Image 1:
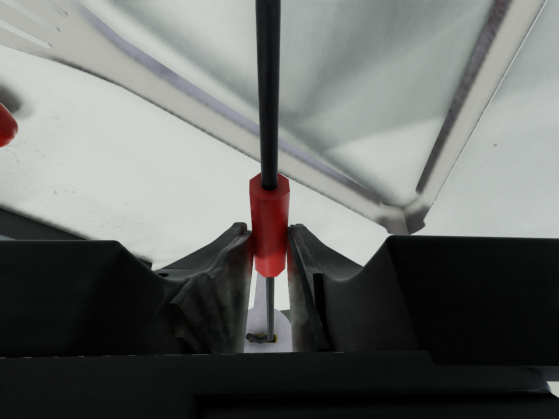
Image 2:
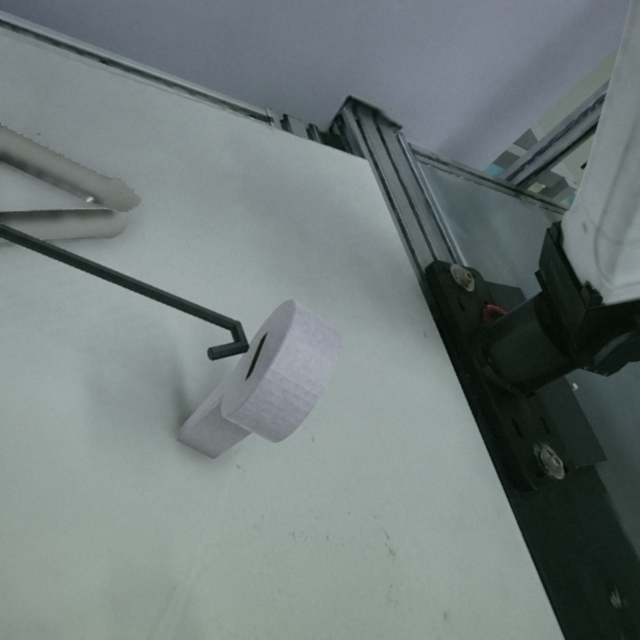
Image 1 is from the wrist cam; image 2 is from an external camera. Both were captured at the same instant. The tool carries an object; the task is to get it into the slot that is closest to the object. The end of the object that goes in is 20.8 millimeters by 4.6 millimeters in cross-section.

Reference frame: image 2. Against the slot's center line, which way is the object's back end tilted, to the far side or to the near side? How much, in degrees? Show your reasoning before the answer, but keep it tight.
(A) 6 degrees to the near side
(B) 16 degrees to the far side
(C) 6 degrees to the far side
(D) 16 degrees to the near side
If it were straight, the object would be seen about 79° from end-on
It's seen about 85° from end-on
Its back end leans 85 - 79 = 6° to the far side, so its leading end points to the near side
=> C
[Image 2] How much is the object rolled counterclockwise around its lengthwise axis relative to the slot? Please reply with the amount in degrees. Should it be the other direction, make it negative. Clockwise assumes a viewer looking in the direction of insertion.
3
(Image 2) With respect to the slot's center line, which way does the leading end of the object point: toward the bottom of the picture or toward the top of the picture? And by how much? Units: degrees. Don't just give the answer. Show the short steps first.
Leading end at [249, 348]
50 mm back along its center line: [117, 295]
If it were straight, that would be at [125, 276]
The difference has a component of 21.4 px toward the bottom of the picture
At about 2.9 px/mm, that's 21.4 / 2.9 = 7.4 mm
Its back end leans asin(7.4 / 50) = 9° that way, so its leading end points toward the top of the picture
=> 9 degrees up
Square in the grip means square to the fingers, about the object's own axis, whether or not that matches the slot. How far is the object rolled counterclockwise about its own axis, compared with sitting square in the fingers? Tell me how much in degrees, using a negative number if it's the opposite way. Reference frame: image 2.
3
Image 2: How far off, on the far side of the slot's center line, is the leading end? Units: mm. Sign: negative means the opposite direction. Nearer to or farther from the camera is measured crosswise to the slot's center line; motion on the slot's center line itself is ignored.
-3.0
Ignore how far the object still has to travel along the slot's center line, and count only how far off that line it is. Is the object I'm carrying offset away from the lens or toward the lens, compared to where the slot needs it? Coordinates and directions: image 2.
It's offset toward the lens.
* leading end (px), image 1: [260, 341]
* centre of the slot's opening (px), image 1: [262, 338]
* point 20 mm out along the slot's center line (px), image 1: [262, 333]
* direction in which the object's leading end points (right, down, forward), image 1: [-0.02, 0.66, 0.75]
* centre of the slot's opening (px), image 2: [256, 355]
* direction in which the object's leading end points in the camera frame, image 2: [0.90, 0.39, 0.19]
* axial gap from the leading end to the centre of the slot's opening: 4.4 mm
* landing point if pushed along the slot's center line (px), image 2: [259, 354]
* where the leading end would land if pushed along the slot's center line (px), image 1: [260, 342]
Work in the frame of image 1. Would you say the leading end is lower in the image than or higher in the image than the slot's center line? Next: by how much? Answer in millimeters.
2.9 mm lower
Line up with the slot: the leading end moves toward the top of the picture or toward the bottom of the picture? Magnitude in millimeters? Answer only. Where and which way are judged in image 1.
2.9 mm up
